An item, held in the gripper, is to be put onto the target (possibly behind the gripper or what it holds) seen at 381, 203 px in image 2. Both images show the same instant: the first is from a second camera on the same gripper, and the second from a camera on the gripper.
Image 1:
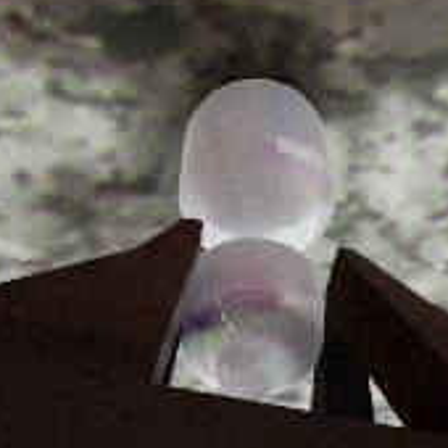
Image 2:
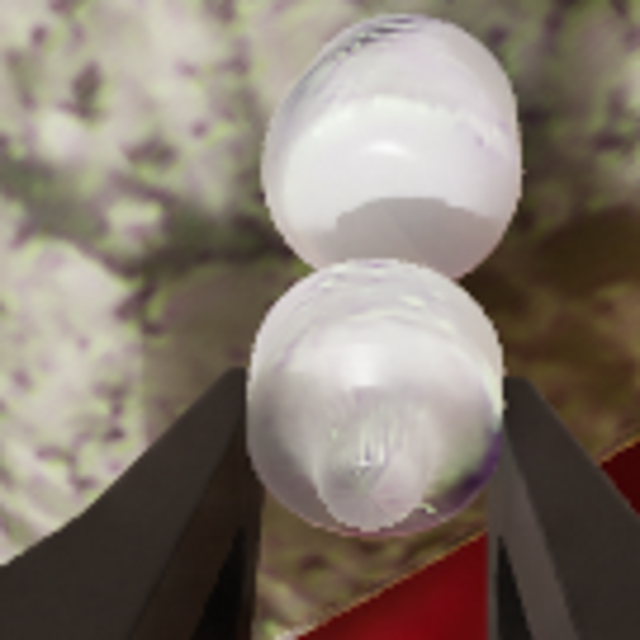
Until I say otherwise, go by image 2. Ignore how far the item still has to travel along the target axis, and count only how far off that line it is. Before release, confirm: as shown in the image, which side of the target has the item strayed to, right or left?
Right

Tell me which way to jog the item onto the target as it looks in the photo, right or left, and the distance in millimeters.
Left, 3.7 millimeters

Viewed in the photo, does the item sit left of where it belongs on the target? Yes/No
No

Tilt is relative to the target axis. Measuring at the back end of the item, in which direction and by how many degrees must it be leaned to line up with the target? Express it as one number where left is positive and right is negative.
+4.5°

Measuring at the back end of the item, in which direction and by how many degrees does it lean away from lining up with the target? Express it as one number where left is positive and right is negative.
-4.5°

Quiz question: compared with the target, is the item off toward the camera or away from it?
Away from it
